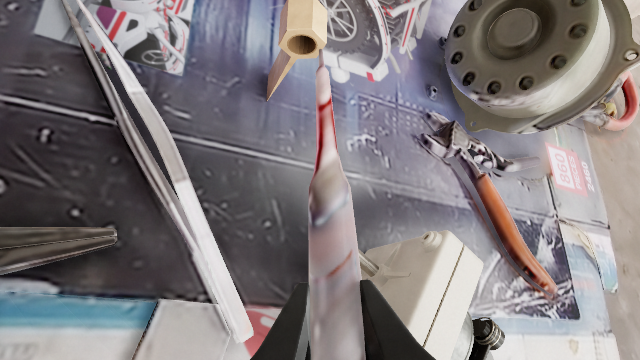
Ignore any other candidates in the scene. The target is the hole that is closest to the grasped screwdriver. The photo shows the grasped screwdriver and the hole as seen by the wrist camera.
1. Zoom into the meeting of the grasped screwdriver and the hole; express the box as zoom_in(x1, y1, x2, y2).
zoom_in(260, 10, 380, 130)
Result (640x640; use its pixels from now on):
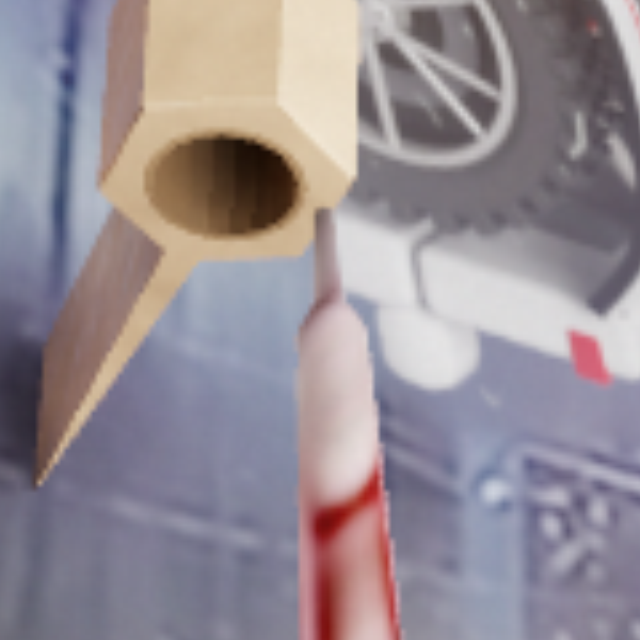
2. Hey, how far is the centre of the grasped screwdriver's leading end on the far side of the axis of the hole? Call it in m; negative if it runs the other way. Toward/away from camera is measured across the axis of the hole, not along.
-0.0004
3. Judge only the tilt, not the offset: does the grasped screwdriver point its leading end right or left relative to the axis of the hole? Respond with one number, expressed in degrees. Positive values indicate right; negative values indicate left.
-4
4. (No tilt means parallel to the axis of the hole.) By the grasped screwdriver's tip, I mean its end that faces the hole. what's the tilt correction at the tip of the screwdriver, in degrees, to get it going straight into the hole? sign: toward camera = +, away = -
+5°
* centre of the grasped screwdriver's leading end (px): (323, 212)
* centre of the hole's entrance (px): (225, 186)
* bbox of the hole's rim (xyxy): [152, 135, 298, 235]
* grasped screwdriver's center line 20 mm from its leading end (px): (338, 436)
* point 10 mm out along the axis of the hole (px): (220, 301)
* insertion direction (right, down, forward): [0.02, -0.93, 0.36]
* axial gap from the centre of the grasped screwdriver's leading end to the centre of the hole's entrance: 0.0022 m
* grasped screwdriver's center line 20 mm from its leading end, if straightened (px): (317, 450)
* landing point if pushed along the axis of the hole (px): (324, 187)
